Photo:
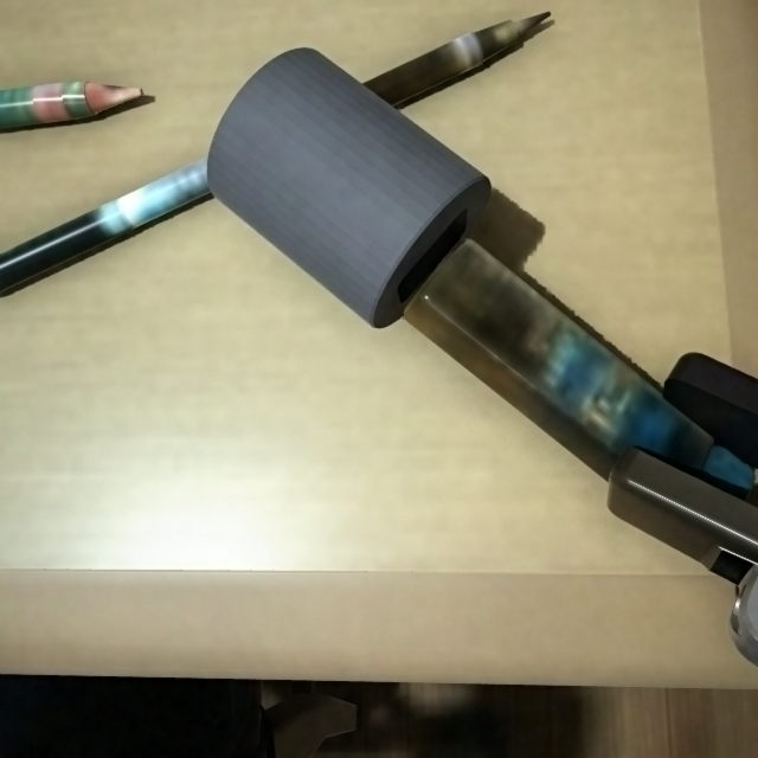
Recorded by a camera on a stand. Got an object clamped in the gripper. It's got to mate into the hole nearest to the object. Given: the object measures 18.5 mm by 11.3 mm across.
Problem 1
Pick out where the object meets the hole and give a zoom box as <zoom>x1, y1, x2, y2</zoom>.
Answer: <zoom>220, 70, 660, 510</zoom>
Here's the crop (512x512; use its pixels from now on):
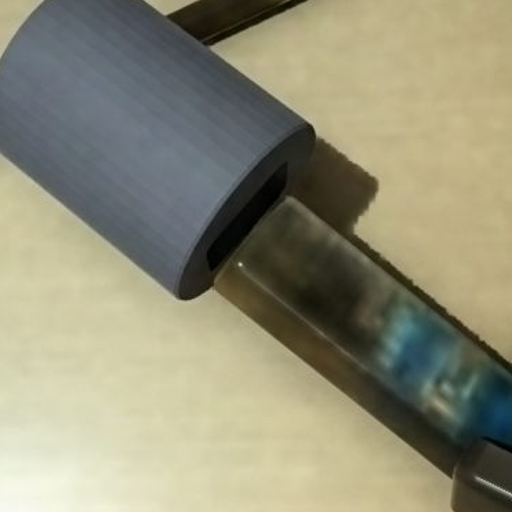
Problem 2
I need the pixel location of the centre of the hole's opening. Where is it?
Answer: [247, 217]
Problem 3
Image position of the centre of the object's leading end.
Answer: [246, 237]
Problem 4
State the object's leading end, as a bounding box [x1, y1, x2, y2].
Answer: [206, 186, 287, 288]
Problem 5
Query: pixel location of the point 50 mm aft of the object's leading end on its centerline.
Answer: [478, 424]
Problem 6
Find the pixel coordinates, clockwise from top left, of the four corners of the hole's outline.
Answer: [288, 156], [286, 187], [210, 274], [205, 251]
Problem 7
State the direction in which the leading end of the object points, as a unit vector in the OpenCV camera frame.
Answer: [-0.78, -0.62, -0.05]
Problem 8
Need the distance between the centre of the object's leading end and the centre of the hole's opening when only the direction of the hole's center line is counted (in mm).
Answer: 2.1 mm
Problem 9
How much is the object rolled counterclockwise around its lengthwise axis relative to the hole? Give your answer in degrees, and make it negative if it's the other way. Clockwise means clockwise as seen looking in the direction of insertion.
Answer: -23
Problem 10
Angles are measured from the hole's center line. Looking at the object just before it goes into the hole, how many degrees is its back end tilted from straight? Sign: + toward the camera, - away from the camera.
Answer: -14°
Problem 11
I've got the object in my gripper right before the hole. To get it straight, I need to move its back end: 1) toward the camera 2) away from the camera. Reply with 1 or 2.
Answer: 1
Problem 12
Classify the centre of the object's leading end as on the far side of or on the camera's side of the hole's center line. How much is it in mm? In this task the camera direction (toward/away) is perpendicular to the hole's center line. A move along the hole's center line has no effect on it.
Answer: camera's side, 0.7 mm
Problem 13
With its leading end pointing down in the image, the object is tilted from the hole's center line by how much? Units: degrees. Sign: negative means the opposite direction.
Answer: -1
